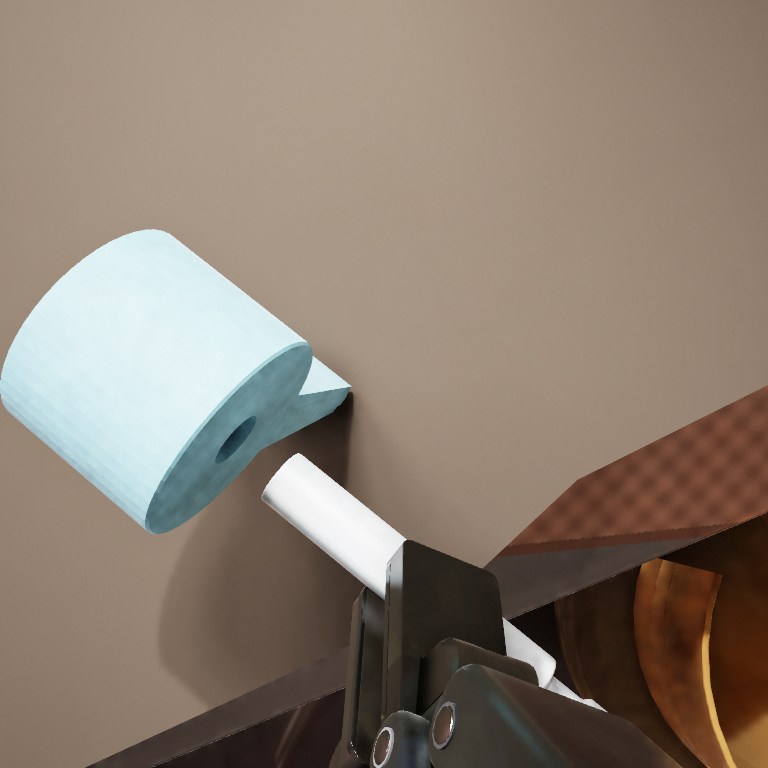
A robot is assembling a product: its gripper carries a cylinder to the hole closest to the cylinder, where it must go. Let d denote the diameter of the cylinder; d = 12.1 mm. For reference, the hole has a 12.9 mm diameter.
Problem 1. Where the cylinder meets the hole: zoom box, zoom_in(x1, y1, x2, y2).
zoom_in(140, 320, 420, 600)
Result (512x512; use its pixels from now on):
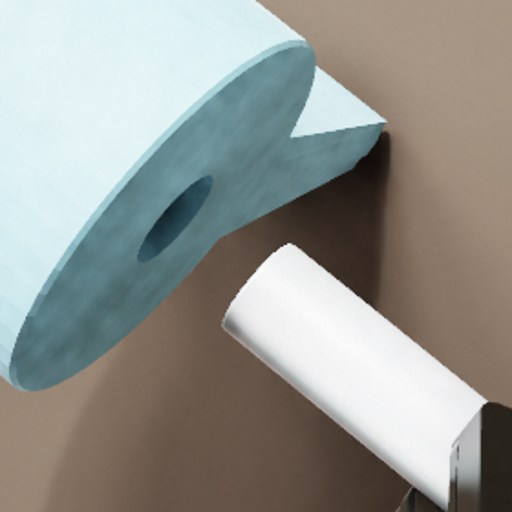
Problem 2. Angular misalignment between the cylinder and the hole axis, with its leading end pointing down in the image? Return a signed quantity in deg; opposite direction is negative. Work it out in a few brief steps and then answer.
Leading end at (256, 284)
20 mm back along its center line: (394, 396)
If it were straight, that would be at (393, 397)
The difference has a component of 0.6 px up in the image
At about 9.15 px/mm, that's 0.6 / 9.15 = 0.1 mm
Its rear end leans asin(0.1 / 20) = 0° that way
Final answer: 0
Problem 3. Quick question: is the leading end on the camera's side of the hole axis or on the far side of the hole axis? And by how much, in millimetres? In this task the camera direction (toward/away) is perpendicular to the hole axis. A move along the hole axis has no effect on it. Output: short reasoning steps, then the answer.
Leading end at (256, 284), hole at (175, 219)
Gap along the axis ≈ 12.8 mm
Pushed straight in, it lands at (170, 214)
Its miss has a component of 7.2 px towards the camera
Scale that way ≈ 2.11 px/mm
Offset = 7.2 / 2.11 = 3.4 mm
Final answer: camera's side, 3.4 mm
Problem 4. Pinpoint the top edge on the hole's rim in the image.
(212, 176)
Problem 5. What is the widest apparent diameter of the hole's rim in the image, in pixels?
112 px
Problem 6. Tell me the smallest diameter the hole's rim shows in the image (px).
27 px
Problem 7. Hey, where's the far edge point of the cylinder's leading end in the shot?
(262, 289)
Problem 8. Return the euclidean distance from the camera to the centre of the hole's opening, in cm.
17.6 cm
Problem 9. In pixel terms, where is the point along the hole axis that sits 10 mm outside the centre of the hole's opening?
(241, 273)
